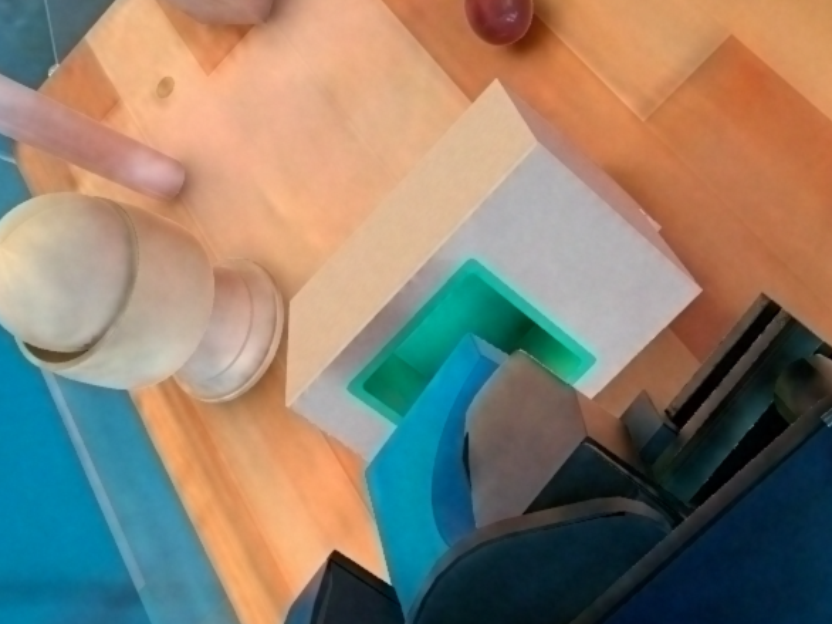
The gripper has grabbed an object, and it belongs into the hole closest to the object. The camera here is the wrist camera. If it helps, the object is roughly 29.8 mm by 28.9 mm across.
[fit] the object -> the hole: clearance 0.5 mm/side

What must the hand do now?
Tilt the object's rear end 5.2° left, pivoting on its leading end. Turn it 6.0° clockwise, as seen from its rear end. Shift the object 0.14 cm right and 0.24 cm to the far side. Then push it straight in.

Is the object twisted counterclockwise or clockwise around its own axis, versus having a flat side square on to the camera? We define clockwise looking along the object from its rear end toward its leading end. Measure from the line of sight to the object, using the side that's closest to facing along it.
counterclockwise

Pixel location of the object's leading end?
[482, 439]

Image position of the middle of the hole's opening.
[473, 374]

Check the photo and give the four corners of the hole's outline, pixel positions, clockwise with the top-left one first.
[471, 270], [583, 361], [475, 468], [359, 387]

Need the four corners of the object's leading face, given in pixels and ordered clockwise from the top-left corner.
[466, 328], [599, 407], [497, 540], [361, 471]

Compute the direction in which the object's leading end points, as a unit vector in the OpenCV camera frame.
[-0.25, -0.35, 0.90]

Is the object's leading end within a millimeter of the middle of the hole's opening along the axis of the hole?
no

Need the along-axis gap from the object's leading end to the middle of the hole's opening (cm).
2.54

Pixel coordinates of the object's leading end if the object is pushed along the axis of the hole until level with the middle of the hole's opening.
[463, 365]

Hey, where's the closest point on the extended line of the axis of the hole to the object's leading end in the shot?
[494, 448]
